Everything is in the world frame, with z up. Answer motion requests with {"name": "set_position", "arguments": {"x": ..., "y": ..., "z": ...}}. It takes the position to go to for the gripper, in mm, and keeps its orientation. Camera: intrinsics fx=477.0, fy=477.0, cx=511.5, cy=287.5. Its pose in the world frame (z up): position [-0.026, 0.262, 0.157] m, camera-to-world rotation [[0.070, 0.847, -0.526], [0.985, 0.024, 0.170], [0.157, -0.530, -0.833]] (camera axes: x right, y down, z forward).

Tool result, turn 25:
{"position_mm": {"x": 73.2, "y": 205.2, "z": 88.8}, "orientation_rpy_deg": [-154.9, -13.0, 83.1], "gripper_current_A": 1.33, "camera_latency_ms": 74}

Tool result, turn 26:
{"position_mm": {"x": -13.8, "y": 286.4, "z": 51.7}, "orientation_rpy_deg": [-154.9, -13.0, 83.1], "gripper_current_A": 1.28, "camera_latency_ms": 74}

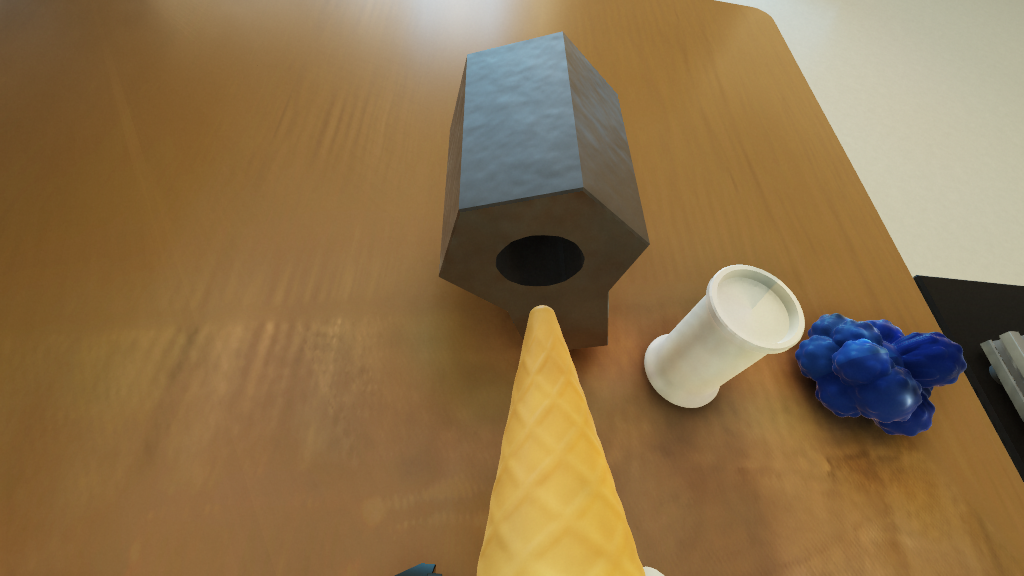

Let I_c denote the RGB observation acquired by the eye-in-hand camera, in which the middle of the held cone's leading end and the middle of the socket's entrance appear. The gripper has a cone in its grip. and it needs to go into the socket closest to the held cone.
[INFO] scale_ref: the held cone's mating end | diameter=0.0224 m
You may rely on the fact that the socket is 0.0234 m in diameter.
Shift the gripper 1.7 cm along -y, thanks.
{"name": "set_position", "arguments": {"x": -13.8, "y": 269.4, "z": 51.7}}

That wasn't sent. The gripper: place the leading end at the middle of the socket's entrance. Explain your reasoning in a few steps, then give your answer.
Now at {"x": -13.8, "y": 286.4, "z": 51.7}
Move by {"x": -18.4, "y": 3.4, "z": -8.6}
x: -13.8 - 18.4 = -32.2
y: 286.4 + 3.4 = 289.8
z: 51.7 - 8.6 = 43.1
=> {"name": "set_position", "arguments": {"x": -32.2, "y": 289.8, "z": 43.1}}

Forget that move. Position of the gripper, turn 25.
{"x": 73.2, "y": 205.2, "z": 88.8}
